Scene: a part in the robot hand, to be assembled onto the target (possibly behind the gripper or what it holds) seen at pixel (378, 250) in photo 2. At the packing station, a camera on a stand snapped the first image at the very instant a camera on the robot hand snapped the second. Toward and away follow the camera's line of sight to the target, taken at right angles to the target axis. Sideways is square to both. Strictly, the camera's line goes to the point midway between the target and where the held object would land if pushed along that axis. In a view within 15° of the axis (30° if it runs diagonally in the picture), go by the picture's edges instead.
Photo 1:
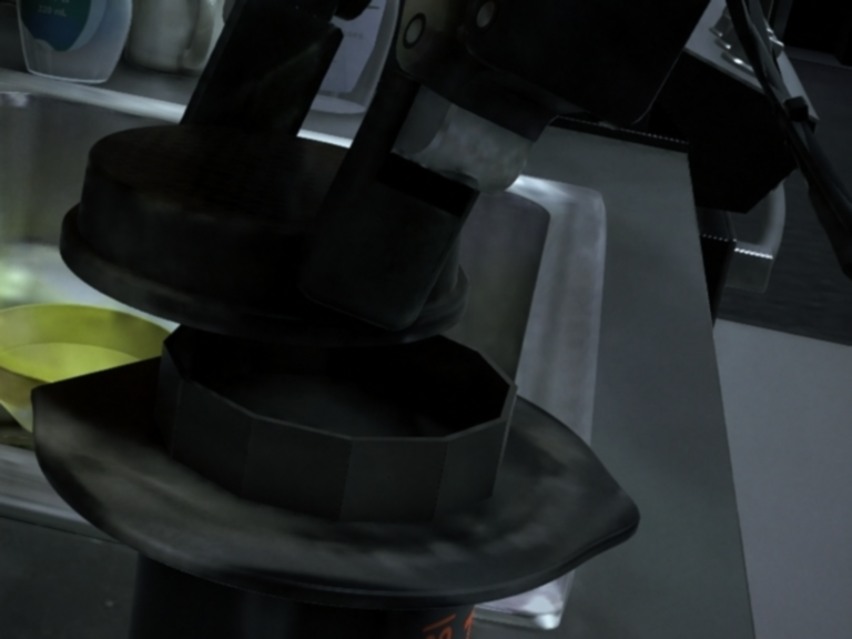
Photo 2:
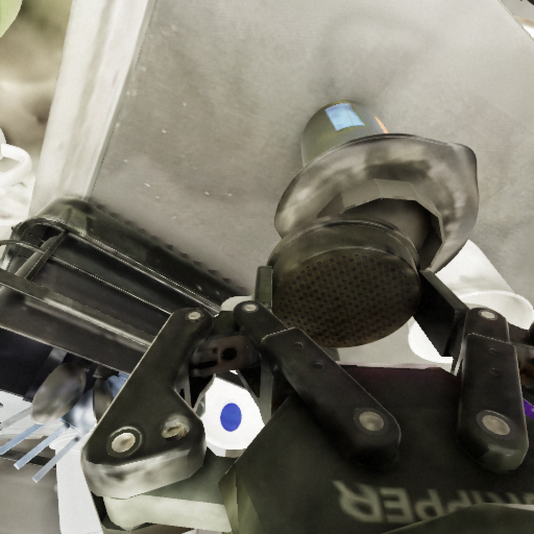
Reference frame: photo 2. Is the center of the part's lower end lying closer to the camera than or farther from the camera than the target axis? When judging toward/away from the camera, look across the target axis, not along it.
farther
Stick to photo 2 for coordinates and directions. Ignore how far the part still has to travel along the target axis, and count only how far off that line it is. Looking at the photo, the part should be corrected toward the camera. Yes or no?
Yes
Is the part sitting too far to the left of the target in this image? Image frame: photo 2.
Yes
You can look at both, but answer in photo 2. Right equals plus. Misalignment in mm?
-21.2 mm
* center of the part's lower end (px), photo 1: (267, 271)
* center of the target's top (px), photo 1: (343, 364)
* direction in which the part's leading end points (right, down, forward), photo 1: [-0.17, 0.93, 0.33]
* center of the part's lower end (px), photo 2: (339, 277)
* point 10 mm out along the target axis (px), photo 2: (382, 263)
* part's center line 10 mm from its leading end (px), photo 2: (342, 291)
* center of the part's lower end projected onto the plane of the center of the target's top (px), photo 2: (336, 263)
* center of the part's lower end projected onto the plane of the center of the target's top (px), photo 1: (259, 323)
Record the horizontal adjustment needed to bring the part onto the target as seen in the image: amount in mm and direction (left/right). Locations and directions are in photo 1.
16.2 mm right
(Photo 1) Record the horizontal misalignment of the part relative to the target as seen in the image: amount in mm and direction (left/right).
16.2 mm left
